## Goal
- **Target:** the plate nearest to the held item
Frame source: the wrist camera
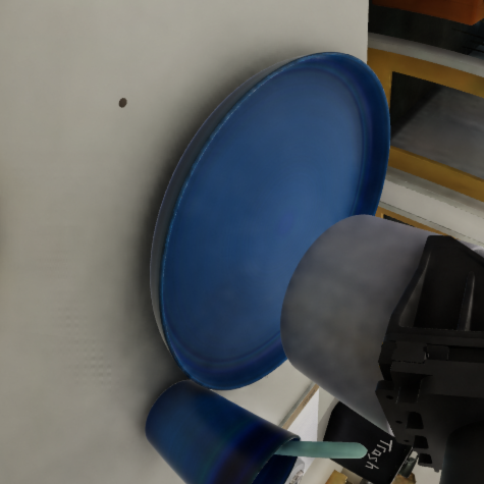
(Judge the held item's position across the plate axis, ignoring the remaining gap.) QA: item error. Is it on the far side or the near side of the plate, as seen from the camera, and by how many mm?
Far side, 8.7 mm

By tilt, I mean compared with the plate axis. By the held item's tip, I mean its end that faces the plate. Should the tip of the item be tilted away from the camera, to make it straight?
No

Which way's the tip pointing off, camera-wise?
Away from the camera.

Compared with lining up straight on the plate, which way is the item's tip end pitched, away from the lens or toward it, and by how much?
Away from the lens, 15°

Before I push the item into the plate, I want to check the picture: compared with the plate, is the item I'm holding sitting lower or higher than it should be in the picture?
lower
